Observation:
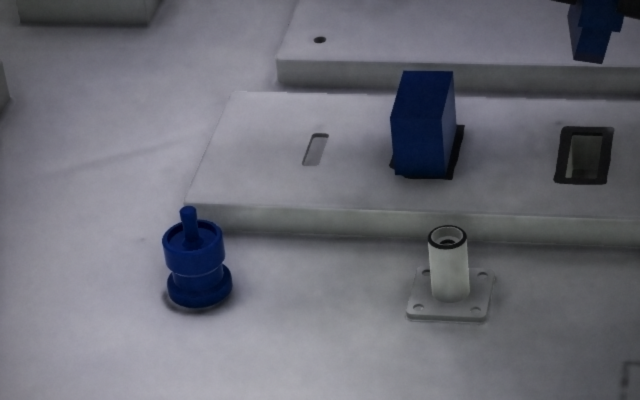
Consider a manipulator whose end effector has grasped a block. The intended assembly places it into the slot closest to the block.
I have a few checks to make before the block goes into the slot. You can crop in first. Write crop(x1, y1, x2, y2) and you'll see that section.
crop(400, 0, 640, 240)
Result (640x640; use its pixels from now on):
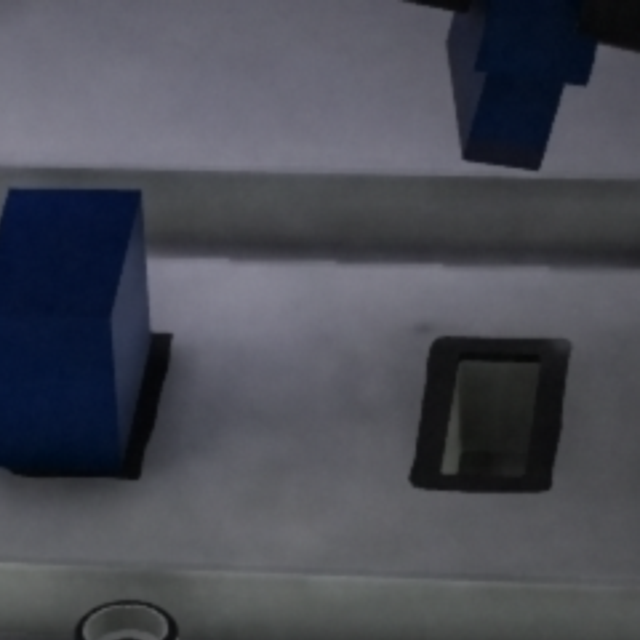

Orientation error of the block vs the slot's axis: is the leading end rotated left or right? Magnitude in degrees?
Left, 14°

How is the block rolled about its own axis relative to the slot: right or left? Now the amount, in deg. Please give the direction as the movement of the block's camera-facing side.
Right, 10°

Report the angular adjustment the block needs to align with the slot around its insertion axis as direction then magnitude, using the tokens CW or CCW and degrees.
CW 10

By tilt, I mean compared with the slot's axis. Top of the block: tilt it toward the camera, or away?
Away

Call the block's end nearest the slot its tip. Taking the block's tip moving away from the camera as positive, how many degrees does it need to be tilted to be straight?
-2°

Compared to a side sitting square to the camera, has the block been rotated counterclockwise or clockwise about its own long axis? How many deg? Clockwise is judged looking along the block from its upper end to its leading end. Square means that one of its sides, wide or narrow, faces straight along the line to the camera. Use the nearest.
Counterclockwise, 13°

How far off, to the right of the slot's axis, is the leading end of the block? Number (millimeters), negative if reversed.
0

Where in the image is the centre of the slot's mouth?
(491, 413)

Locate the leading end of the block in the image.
(491, 105)

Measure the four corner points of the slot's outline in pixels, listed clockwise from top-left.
(458, 351), (542, 353), (525, 477), (438, 474)

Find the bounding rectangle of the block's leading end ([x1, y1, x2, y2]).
[445, 41, 539, 171]

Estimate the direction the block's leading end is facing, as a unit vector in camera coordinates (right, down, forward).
[-0.15, 0.78, 0.61]

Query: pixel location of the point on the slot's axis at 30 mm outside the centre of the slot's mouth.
(486, 116)

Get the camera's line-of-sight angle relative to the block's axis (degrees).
59°

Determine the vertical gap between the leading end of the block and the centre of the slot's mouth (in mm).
31 mm

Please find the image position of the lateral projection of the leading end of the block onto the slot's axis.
(486, 104)

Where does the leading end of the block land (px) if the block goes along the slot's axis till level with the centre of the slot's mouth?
(496, 414)
